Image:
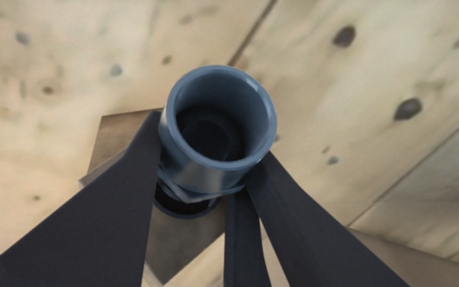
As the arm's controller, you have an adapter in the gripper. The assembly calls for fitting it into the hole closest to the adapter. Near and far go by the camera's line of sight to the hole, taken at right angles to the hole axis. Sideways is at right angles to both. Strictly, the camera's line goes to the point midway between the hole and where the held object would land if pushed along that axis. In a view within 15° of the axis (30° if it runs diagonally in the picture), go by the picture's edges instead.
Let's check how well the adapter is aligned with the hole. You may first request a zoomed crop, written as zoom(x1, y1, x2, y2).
zoom(90, 70, 290, 270)
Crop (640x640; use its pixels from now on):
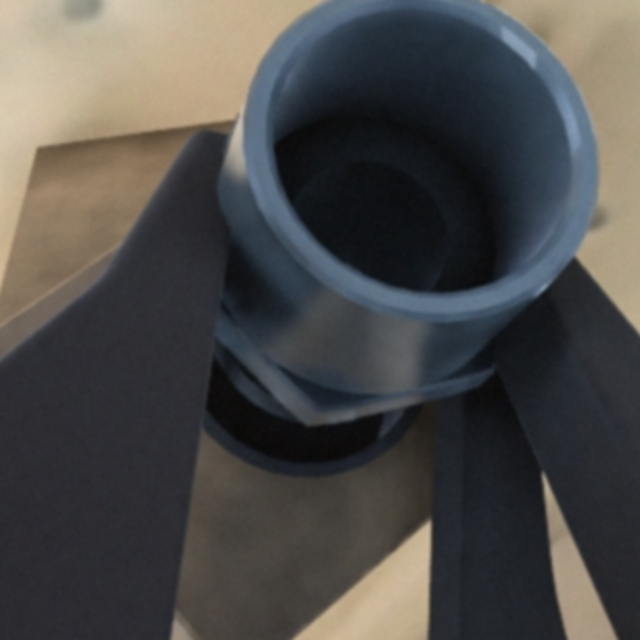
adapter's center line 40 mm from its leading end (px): (420, 155)
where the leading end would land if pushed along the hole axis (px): (309, 329)
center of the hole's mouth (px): (305, 347)
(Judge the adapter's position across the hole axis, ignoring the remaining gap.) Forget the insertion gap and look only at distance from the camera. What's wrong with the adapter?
Too far from the camera.
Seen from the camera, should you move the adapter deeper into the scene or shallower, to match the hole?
Shallower
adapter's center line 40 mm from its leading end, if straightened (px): (412, 142)
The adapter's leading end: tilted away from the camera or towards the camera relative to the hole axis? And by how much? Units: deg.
away, 1°
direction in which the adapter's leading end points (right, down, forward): [-0.26, 0.34, 0.90]
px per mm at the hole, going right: 10.5
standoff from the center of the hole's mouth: 3.2 mm
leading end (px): (315, 319)
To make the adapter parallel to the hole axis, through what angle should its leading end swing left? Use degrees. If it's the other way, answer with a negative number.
-1
